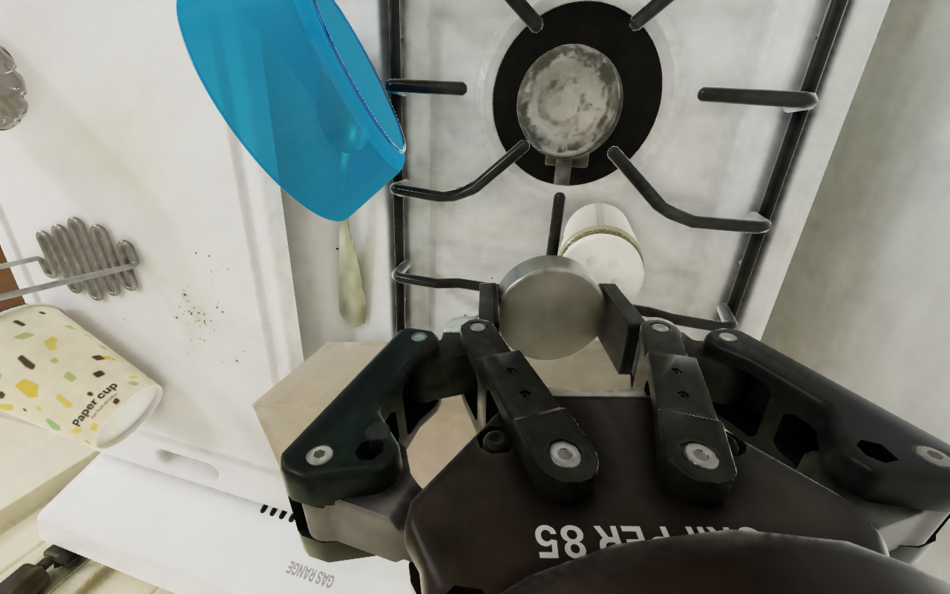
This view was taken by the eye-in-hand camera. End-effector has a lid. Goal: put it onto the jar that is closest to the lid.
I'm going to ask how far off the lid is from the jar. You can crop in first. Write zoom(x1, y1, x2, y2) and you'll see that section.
zoom(400, 140, 700, 440)
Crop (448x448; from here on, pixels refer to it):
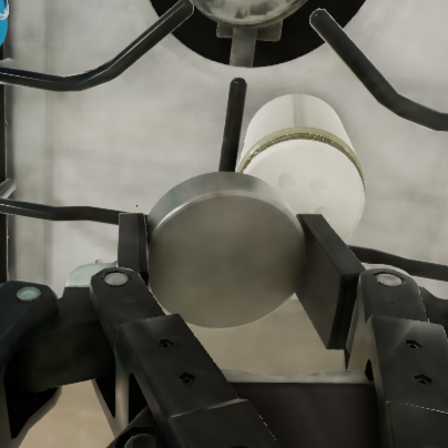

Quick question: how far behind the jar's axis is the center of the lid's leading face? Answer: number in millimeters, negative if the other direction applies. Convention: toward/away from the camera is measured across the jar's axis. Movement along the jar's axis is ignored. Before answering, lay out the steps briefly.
Leading end at (217, 241), jar at (298, 202)
Gap along the axis ≈ 28.0 mm
Pushed straight on, it lands at (225, 209)
Its miss has a component of 12.4 px away from the viewer
Scale that way ≈ 2.9 px/mm
Offset = 12.4 / 2.9 = 4.3 mm
=> 4.3

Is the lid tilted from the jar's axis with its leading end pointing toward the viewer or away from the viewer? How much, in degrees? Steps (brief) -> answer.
Leading end at (217, 241)
10 mm back along its center line: (223, 260)
If it were straight, that would be at (214, 255)
The difference has a component of 4.1 px away from the viewer
At about 3.32 px/mm, that's 4.1 / 3.32 = 1.2 mm
Its tail end leans asin(1.2 / 10) = 7° that way, so its leading end points toward the viewer
=> Toward, 7°

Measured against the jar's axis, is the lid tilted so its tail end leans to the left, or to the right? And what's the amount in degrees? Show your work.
Leading end at (217, 241)
10 mm back along its center line: (223, 260)
If it were straight, that would be at (214, 255)
The difference has a component of 9.4 px to the right
At about 3.7 px/mm, that's 9.4 / 3.7 = 2.5 mm
Its tail end leans asin(2.5 / 10) = 14° that way, so its leading end points to the left
=> Right, 14°
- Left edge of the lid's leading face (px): (140, 244)
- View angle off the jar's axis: 19°
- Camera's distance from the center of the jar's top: 19.4 cm
